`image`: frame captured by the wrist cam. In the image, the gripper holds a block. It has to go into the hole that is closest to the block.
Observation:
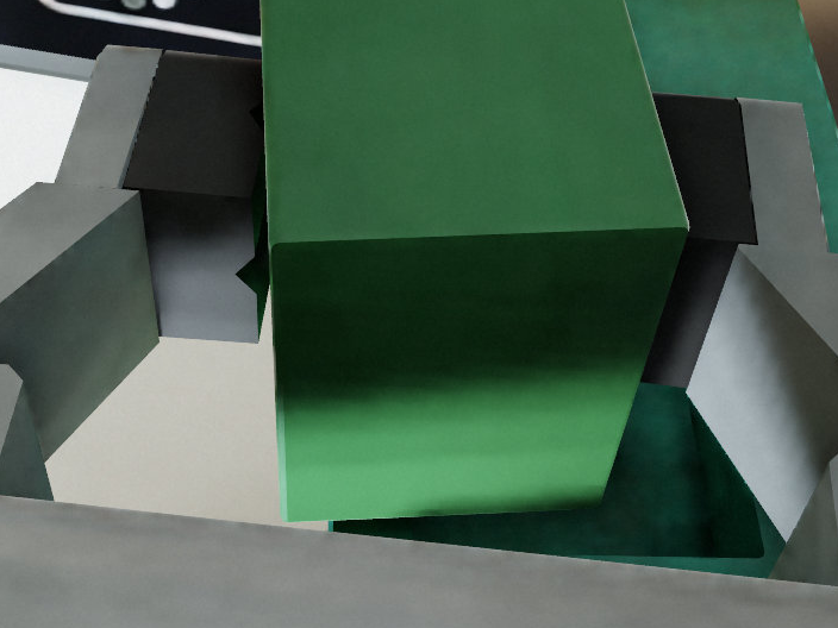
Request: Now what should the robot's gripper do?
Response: Roll the block 4° clockwise, as seen from its rear end. Shift the block 13.5 mm right and 3.3 mm to the far side. Then slide it straight in.
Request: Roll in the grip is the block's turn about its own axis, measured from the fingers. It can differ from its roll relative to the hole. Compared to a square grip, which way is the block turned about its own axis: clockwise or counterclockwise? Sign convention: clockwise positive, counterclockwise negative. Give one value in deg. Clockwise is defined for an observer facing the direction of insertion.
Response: -10
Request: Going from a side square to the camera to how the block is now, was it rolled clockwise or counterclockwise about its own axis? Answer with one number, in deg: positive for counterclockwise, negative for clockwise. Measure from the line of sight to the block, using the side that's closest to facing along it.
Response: 10
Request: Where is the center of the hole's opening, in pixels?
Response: (564, 349)
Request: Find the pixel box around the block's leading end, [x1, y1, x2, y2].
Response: [267, 161, 600, 525]
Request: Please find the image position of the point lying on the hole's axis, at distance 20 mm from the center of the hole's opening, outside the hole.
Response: (597, 209)
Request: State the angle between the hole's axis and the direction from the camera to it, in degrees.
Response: 36
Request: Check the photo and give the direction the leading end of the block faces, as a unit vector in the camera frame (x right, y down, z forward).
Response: [0.00, 0.65, 0.76]
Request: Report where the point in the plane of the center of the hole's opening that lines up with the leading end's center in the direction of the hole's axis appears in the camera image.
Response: (415, 352)
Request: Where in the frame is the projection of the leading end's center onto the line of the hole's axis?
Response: (571, 322)
